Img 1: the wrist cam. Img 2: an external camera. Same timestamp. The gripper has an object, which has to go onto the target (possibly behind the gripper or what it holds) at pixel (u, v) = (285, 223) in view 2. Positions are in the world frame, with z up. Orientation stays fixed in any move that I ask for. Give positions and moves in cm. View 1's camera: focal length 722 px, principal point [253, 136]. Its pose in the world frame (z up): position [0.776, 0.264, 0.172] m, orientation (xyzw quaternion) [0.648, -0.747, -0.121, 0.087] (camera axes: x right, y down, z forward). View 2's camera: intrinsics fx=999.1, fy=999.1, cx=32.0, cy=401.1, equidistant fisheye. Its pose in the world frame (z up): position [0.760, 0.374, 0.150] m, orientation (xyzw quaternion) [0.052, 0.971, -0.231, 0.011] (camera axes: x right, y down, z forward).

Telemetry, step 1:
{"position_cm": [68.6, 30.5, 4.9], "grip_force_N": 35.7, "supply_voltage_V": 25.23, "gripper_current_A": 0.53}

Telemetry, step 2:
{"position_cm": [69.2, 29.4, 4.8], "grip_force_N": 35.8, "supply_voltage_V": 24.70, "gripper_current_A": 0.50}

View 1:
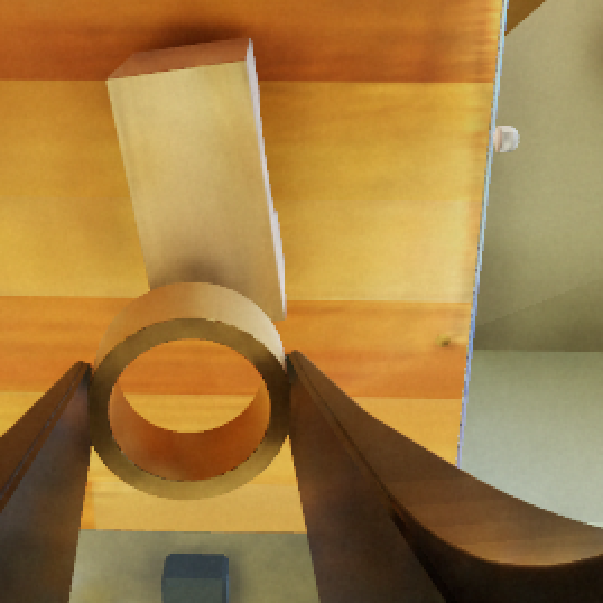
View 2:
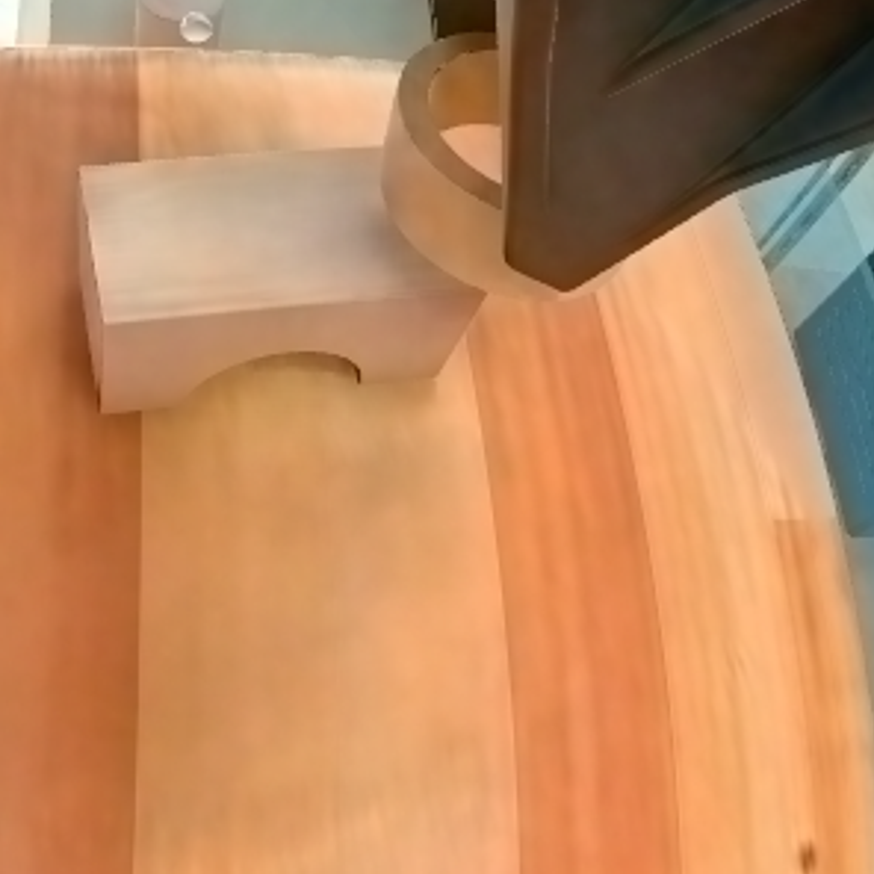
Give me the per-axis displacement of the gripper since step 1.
[0.6, -1.1, -0.1]
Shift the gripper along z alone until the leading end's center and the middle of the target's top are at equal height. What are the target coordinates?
[69.2, 29.4, 3.6]
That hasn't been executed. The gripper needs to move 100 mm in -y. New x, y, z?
[69.2, 19.4, 4.8]
